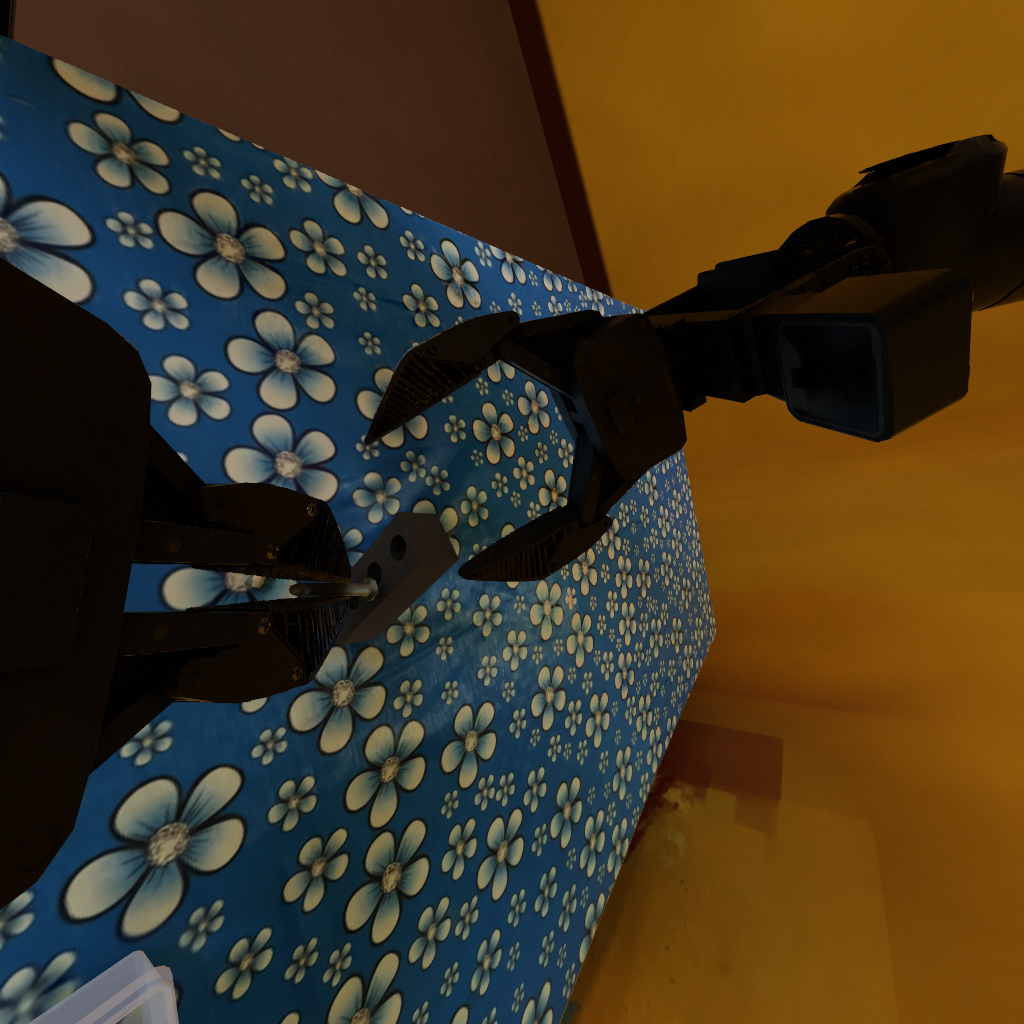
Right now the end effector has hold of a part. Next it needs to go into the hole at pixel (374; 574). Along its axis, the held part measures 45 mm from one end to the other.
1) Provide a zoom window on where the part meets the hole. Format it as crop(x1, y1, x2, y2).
crop(250, 490, 430, 670)
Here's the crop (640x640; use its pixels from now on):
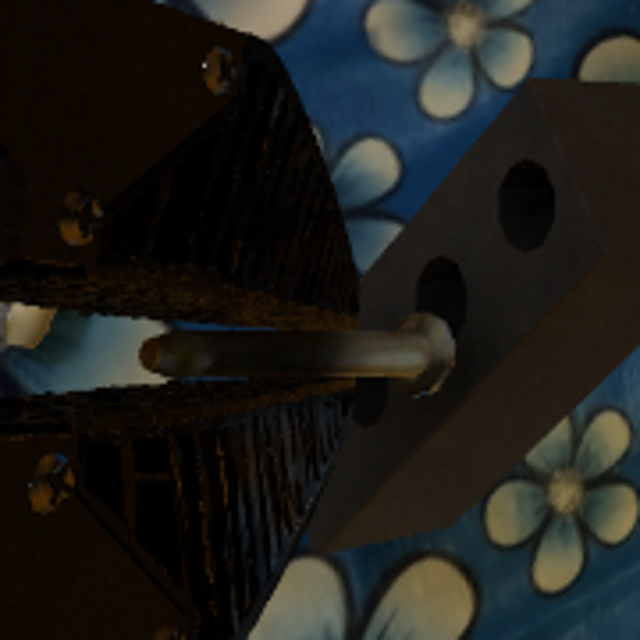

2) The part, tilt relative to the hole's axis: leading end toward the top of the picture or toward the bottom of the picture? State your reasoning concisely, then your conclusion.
Leading end at (433, 353)
30 mm back along its center line: (258, 353)
If it were straight, that would be at (222, 377)
The difference has a component of 20.6 px toward the top of the picture
At about 8.16 px/mm, that's 20.6 / 8.16 = 2.5 mm
Its tail end leans asin(2.5 / 30) = 5° that way, so its leading end points toward the bottom of the picture
Answer: down

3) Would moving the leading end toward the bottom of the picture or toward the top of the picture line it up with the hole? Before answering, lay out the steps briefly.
Leading end at (433, 353), hole at (441, 300)
Gap along the axis ≈ 6.6 mm
Pushed straight in, it lands at (473, 349)
Its miss has a component of 52.0 px toward the bottom of the picture
Scale that way ≈ 6.9 px/mm
Offset = 52.0 / 6.9 = 7.5 mm
Answer: up

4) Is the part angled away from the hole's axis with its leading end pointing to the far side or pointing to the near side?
far side

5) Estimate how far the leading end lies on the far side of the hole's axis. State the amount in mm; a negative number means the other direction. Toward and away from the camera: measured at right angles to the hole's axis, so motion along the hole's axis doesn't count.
-7.3

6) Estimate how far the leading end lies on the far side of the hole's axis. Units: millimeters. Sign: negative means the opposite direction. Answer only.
-7.3
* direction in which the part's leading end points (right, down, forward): [0.42, 0.16, 0.89]
